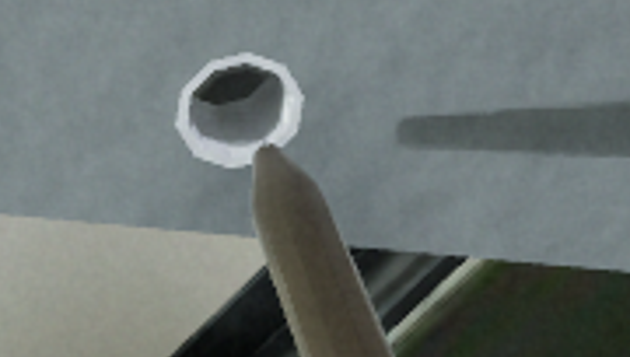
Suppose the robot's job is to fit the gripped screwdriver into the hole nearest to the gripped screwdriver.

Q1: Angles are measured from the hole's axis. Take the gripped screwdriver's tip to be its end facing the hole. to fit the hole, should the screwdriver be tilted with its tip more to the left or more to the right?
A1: right
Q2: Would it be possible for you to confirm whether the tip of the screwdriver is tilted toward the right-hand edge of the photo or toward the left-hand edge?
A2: It is tilted toward the left-hand edge.
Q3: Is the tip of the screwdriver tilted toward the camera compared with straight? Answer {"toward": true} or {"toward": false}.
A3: {"toward": true}
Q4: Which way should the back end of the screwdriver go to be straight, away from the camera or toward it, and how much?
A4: Toward the camera, 2.4 degrees.
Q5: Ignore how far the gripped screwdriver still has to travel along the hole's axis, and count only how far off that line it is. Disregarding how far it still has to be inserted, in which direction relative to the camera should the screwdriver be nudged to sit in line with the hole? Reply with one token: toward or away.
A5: toward
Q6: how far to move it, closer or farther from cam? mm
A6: closer, 2.3 mm
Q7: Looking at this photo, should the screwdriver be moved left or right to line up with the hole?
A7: It should be moved left.
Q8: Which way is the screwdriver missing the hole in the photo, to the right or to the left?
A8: It's missing it to the right.
